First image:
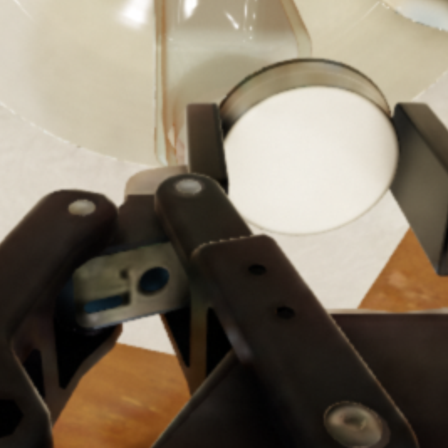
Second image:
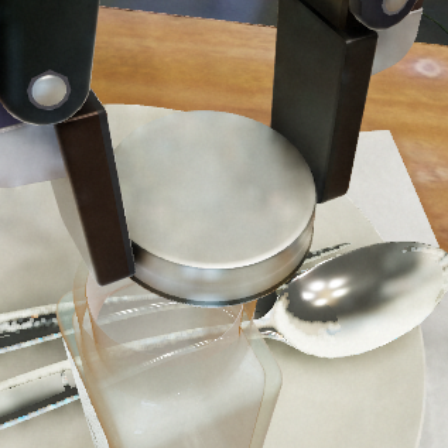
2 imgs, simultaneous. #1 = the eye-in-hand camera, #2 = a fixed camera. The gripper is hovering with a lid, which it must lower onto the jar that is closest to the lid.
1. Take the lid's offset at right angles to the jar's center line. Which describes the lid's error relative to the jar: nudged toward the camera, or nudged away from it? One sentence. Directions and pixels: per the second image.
It's nudged away from the camera.

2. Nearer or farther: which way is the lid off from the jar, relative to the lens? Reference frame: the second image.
Farther

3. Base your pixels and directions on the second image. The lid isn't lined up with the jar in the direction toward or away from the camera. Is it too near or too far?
Too far

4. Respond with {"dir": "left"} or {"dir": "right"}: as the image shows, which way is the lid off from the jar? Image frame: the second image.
{"dir": "right"}

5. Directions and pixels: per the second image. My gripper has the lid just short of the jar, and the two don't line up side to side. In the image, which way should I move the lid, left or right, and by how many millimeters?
Left, 8 mm
